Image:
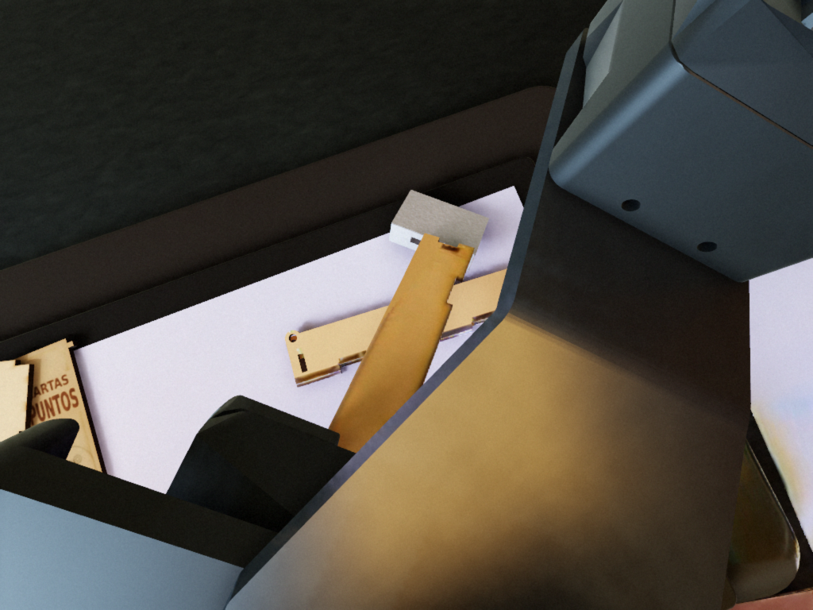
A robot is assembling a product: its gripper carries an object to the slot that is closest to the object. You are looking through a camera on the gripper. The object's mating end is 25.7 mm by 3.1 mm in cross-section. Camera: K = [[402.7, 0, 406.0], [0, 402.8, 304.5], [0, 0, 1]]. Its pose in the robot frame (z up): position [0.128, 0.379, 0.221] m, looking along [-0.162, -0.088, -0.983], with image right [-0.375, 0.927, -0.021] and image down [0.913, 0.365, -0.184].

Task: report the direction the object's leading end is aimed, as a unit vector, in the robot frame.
[-0.92, 0.00, -0.40]
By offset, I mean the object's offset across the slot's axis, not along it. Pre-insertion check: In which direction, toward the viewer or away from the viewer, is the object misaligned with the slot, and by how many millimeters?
Toward the viewer, 10.8 mm
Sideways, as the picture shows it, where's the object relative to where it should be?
Too far right
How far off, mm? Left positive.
-5.5 mm
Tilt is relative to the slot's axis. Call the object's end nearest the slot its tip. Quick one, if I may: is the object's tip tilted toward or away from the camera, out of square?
Toward
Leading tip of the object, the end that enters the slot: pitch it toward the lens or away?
Away
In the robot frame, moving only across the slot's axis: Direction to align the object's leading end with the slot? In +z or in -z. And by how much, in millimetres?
-z, 9.3 mm
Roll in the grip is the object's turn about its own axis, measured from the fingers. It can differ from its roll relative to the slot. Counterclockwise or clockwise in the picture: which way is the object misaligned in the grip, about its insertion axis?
counterclockwise
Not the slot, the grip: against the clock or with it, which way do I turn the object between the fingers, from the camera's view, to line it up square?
with
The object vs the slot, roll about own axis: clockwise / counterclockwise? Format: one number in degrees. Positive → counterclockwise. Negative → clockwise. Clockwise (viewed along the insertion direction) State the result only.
6.1
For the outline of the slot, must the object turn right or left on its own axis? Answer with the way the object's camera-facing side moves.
right
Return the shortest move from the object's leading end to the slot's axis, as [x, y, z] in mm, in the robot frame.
[4.4, -6.4, -9.3]
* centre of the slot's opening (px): (434, 248)
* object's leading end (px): (448, 242)
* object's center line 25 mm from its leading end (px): (432, 279)
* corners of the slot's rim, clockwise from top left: (411, 236), (459, 254), (457, 259), (410, 241)
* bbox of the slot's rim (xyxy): [410, 236, 459, 259]
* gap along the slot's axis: 2.7 mm
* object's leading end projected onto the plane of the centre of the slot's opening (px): (450, 238)
